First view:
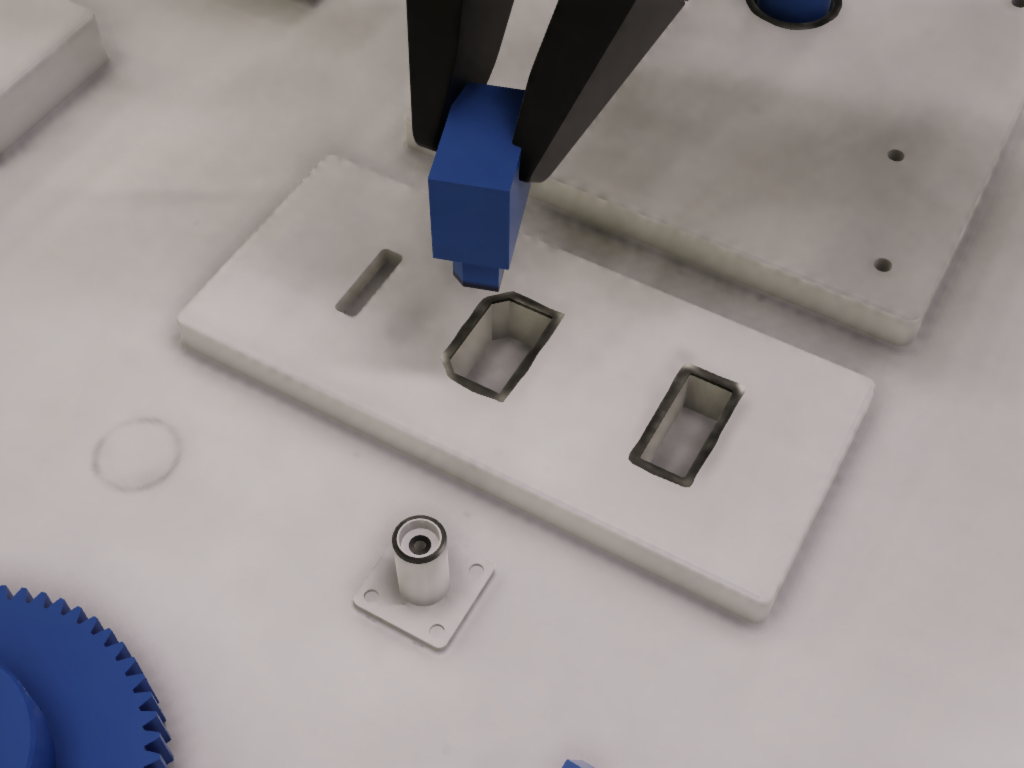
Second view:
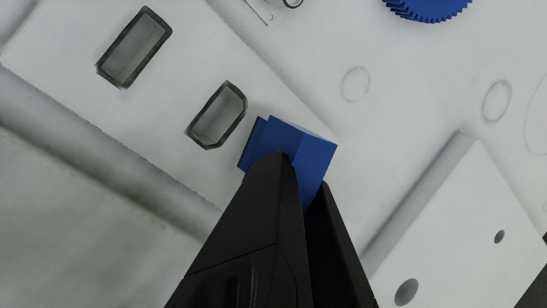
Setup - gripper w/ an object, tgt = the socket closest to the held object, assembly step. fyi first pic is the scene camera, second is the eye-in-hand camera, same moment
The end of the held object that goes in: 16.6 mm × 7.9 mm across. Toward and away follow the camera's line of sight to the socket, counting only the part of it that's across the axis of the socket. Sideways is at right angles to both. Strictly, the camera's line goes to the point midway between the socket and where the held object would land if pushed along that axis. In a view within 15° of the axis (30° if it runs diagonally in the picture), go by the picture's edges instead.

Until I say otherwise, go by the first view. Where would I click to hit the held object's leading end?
(485, 249)

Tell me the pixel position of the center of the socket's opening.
(498, 341)

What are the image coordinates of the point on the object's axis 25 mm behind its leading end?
(483, 139)

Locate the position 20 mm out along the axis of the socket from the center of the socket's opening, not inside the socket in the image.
(498, 267)

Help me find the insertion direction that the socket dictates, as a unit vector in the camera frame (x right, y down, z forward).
[0.00, 0.59, 0.81]

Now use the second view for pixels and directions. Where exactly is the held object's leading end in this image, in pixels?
(257, 144)

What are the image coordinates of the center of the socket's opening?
(219, 117)

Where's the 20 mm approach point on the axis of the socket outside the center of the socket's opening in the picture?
(247, 137)

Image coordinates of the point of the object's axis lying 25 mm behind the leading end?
(303, 174)

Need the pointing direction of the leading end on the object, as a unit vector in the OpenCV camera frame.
[-0.51, -0.33, 0.79]

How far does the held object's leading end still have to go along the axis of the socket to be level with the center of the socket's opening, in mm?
23.2 mm

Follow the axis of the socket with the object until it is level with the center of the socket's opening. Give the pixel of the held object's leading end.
(224, 121)

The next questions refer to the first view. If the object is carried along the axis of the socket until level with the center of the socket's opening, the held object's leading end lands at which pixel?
(486, 337)

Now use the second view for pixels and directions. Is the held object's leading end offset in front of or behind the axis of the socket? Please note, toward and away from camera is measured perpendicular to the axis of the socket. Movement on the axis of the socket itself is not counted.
behind

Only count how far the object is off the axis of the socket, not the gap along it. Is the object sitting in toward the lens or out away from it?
out

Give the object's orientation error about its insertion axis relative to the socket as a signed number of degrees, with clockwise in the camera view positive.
-18°

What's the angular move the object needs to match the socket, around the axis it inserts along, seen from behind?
18 degrees clockwise

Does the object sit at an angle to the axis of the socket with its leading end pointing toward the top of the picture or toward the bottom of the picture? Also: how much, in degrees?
down, 1 degree

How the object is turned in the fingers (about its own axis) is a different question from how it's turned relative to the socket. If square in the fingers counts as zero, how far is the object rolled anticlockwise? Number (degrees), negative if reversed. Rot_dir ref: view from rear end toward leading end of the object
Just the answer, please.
14
